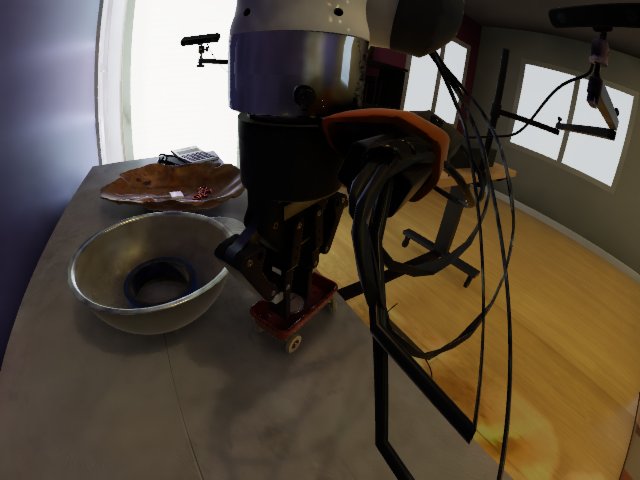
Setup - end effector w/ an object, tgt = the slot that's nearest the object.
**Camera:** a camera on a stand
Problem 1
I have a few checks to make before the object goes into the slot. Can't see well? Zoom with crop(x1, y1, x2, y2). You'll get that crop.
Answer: crop(180, 230, 340, 390)
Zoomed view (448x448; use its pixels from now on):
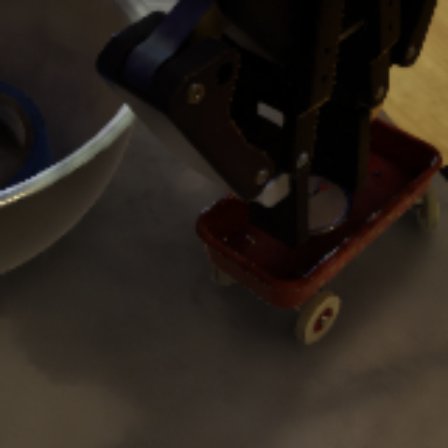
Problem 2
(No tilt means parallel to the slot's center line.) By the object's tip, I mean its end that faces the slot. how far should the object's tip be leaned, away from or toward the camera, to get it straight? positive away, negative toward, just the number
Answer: -4°
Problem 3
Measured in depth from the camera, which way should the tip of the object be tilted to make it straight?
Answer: Toward the camera
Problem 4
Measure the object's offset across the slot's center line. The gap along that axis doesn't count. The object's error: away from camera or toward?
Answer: Toward the camera.
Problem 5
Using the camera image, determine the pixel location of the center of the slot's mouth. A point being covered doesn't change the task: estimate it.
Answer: [326, 187]
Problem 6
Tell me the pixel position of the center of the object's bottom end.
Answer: [308, 204]
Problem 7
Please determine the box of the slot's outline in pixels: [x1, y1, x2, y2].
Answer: [193, 110, 443, 287]
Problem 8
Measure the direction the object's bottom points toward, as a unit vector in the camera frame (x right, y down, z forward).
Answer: [-0.05, 0.83, 0.56]
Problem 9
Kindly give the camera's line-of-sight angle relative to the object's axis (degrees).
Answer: 44°
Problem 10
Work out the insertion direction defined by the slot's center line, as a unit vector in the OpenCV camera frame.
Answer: [-0.11, 0.86, 0.49]
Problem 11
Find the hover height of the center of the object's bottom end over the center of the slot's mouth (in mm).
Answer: 6.4 mm
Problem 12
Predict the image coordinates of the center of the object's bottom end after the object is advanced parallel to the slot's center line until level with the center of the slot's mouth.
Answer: [307, 217]
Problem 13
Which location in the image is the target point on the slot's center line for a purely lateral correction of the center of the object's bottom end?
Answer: [328, 174]
